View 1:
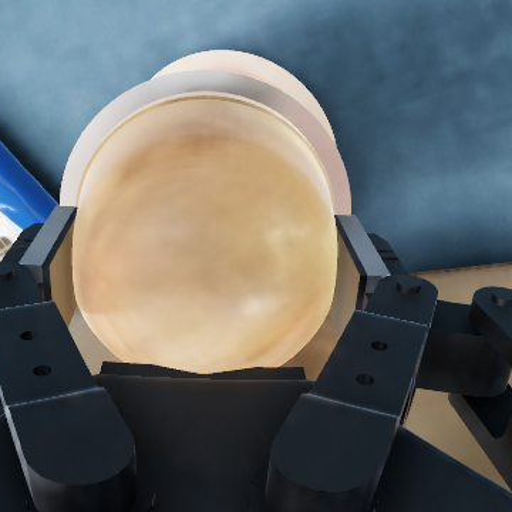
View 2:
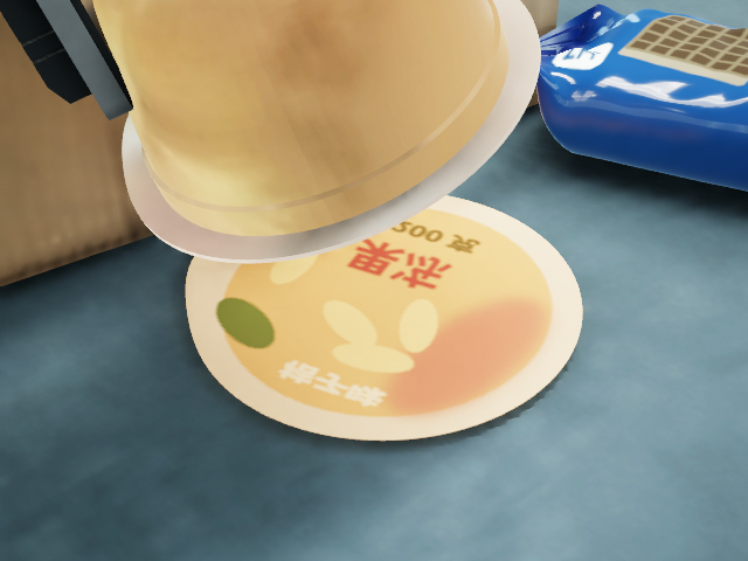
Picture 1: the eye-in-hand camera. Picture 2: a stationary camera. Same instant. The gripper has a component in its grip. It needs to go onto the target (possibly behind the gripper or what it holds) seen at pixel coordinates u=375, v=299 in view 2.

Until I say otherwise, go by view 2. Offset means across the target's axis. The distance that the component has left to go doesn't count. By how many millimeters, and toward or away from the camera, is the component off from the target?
2 mm toward the camera.
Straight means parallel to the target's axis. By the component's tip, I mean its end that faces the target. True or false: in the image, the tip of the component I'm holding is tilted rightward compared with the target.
True
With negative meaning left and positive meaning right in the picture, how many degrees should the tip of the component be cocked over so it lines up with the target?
-18.3°
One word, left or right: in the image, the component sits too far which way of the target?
left
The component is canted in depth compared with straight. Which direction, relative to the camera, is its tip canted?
Away from the camera
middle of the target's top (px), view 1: [229, 168]
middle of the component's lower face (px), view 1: [211, 222]
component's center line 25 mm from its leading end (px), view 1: [212, 258]
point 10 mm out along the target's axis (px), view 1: [221, 176]
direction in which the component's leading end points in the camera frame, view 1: [-0.01, -0.26, 0.96]
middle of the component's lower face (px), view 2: [317, 104]
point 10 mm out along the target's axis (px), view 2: [374, 264]
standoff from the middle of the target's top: 54 mm
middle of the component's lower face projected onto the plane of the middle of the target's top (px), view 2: [329, 309]
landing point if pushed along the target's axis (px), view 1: [256, 172]
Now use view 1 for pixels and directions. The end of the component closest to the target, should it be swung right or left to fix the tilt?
It should be swung right.
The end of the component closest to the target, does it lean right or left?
It leans left.
